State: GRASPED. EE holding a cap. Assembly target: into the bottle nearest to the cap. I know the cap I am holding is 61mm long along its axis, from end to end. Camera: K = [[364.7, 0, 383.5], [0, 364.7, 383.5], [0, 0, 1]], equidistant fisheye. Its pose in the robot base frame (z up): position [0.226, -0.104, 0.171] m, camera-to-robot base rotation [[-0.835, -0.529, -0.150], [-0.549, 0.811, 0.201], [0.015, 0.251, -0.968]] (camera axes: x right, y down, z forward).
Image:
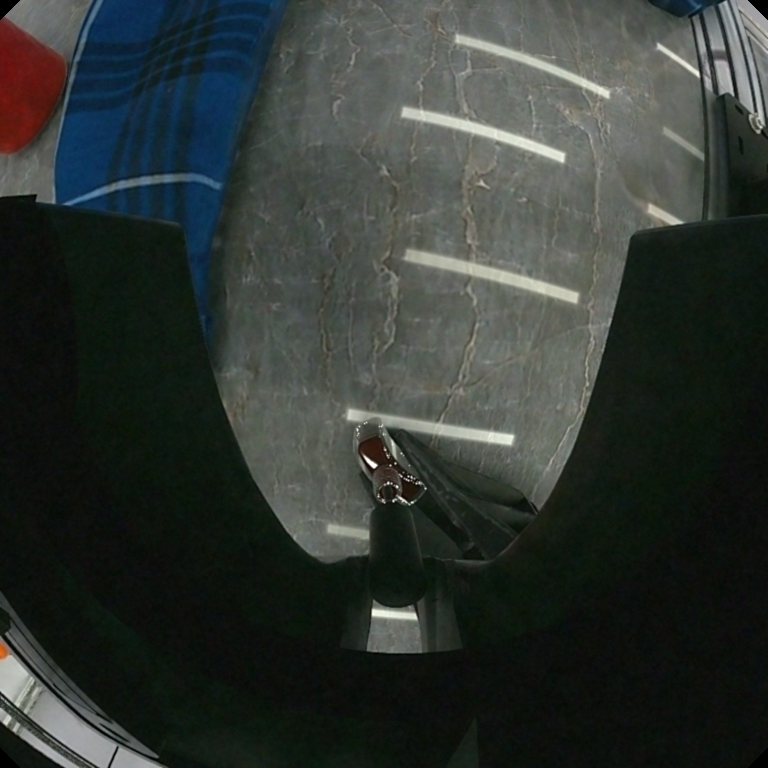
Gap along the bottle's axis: 1.9 mm

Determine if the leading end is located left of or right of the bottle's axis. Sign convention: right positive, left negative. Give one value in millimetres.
-0.2

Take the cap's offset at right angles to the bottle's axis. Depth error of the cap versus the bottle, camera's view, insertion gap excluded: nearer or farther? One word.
nearer

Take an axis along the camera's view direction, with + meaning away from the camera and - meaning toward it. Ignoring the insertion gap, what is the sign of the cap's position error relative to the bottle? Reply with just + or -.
-

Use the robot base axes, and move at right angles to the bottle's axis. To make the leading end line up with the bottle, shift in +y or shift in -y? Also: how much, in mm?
2.5 mm +y

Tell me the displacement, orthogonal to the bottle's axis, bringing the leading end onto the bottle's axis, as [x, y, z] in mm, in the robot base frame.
[-2.1, 2.5, 0.0]
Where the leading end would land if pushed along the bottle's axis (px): (387,486)
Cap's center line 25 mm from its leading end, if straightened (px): (388,524)
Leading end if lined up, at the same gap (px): (388,495)
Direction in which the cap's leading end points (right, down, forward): [-0.04, -0.18, 0.98]

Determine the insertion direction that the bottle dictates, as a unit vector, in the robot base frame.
[0.00, 0.00, -1.00]
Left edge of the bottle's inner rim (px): (379,493)
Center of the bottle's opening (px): (387,492)

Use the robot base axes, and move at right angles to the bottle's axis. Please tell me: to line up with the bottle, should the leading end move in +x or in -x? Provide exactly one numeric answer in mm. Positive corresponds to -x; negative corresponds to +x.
2.1

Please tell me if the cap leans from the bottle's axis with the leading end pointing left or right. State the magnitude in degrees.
1° left

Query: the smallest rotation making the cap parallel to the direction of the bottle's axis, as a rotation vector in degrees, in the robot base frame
[-4, -1, 0]

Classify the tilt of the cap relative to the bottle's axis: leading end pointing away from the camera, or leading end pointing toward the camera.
Away

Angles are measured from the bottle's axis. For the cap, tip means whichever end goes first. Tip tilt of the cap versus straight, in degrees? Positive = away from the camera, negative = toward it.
+4°
